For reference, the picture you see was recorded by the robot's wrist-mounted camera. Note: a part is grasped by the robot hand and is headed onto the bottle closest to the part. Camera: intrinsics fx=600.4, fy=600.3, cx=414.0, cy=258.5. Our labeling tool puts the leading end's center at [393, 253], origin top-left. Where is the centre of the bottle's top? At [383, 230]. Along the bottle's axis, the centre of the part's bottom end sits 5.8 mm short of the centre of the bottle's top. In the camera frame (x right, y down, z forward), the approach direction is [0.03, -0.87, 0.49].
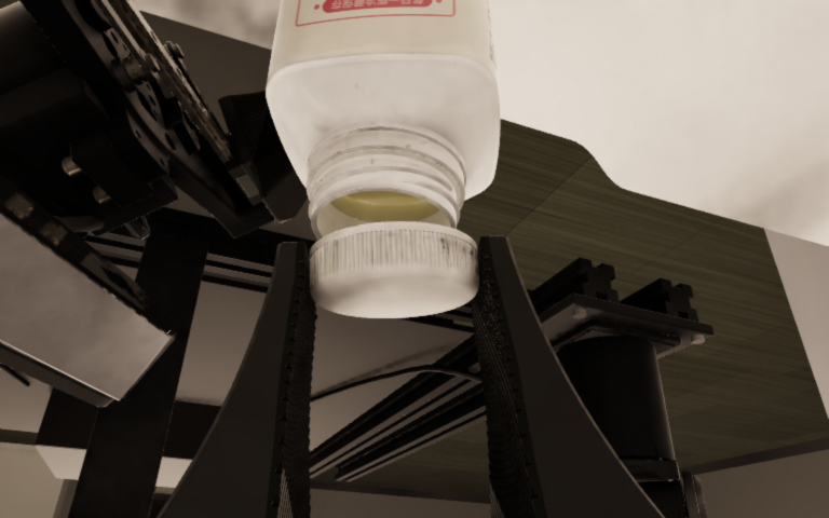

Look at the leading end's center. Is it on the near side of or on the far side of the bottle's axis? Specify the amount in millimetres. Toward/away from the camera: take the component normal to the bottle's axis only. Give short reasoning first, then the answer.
Leading end at [393, 253], bottle at [383, 230]
Gap along the axis ≈ 5.8 mm
Pushed straight on, it lands at [394, 232]
Its miss has a component of 1.4 px to the far side
Scale that way ≈ 2.16 px/mm
Offset = 1.4 / 2.16 = 0.6 mm
Answer: 0.6 mm to the far side

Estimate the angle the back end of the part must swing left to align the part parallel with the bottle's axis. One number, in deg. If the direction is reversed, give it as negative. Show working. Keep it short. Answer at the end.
Leading end at [393, 253]
10 mm back along its center line: [395, 293]
If it were straight, that would be at [392, 290]
The difference has a component of 3.5 px right
At about 4.31 px/mm, that's 3.5 / 4.31 = 0.8 mm
Its back end leans asin(0.8 / 10) = 5° that way, so its leading end points left
Answer: +5

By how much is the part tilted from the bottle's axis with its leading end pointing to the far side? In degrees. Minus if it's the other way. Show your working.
If it were straight, the part would be seen about 60° from end-on
It's seen about 70° from end-on
Its back end leans 70 - 60 = 10° to the far side, so its leading end points to the near side
Answer: -10
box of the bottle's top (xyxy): [310, 187, 457, 265]
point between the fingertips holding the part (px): [393, 258]
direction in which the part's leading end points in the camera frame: [-0.04, -0.94, 0.33]
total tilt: 11°
